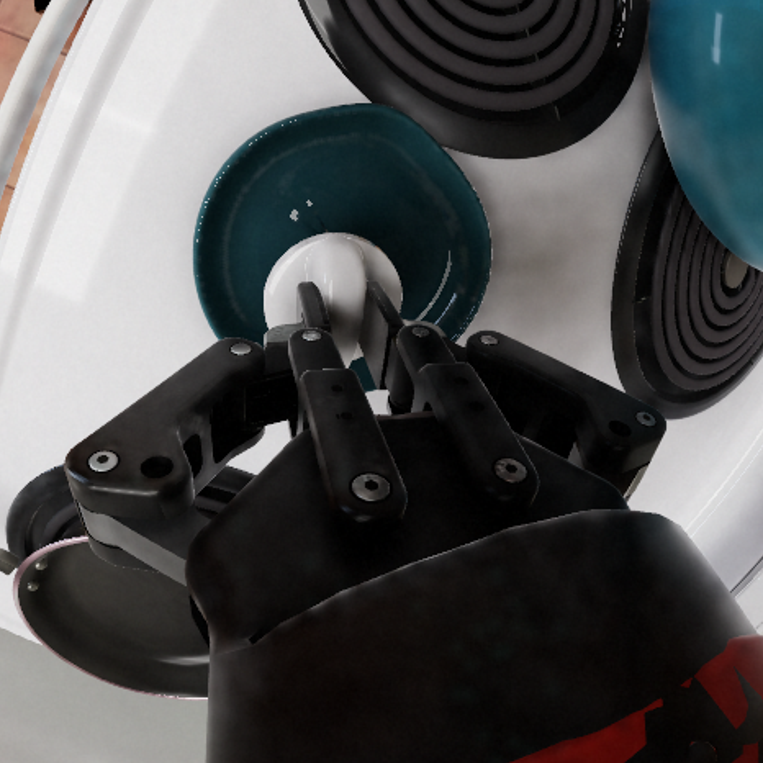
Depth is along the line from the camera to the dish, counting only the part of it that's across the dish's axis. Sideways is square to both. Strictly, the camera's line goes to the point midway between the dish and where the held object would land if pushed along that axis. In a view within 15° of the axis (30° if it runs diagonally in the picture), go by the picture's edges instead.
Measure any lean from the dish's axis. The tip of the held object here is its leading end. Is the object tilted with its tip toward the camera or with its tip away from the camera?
It's tilted 4° with its tip toward the camera.
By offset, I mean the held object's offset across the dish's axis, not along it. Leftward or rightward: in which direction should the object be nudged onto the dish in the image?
Rightward
